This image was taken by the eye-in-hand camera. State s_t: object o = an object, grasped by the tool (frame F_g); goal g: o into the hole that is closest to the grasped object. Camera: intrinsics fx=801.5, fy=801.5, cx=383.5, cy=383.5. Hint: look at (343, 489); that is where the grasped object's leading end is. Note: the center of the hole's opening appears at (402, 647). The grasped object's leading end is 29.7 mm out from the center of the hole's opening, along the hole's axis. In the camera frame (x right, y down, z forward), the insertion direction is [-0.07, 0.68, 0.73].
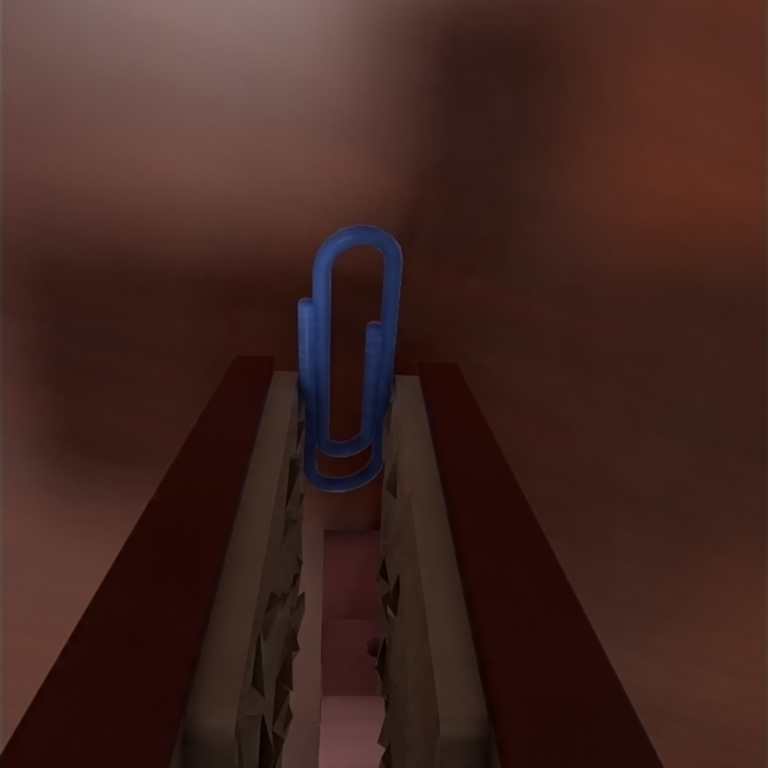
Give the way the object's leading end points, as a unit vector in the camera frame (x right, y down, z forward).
[-0.06, 0.73, 0.68]
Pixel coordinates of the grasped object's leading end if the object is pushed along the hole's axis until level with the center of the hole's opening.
(334, 633)
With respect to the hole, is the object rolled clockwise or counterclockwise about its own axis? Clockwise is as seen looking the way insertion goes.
counterclockwise
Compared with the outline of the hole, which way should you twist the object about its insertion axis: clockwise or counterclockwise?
Twist it clockwise.
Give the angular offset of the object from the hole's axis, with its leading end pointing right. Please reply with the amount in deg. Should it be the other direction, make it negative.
1
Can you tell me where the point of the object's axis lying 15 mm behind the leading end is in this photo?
(347, 368)
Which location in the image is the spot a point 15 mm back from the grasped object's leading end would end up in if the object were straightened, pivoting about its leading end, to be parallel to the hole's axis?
(350, 378)
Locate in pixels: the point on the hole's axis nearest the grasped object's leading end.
(432, 506)
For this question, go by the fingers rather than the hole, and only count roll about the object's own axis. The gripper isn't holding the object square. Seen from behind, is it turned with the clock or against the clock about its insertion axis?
It's turned against the clock.
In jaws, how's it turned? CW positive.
-14°
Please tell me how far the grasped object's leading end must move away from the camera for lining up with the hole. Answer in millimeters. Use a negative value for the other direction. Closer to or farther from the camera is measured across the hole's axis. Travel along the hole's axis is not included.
-0.6
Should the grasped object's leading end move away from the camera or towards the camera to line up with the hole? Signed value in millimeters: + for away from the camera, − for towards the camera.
-0.6
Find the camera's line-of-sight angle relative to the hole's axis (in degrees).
25
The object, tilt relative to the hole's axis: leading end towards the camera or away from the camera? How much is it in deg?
4° towards
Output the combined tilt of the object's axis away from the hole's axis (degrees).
4
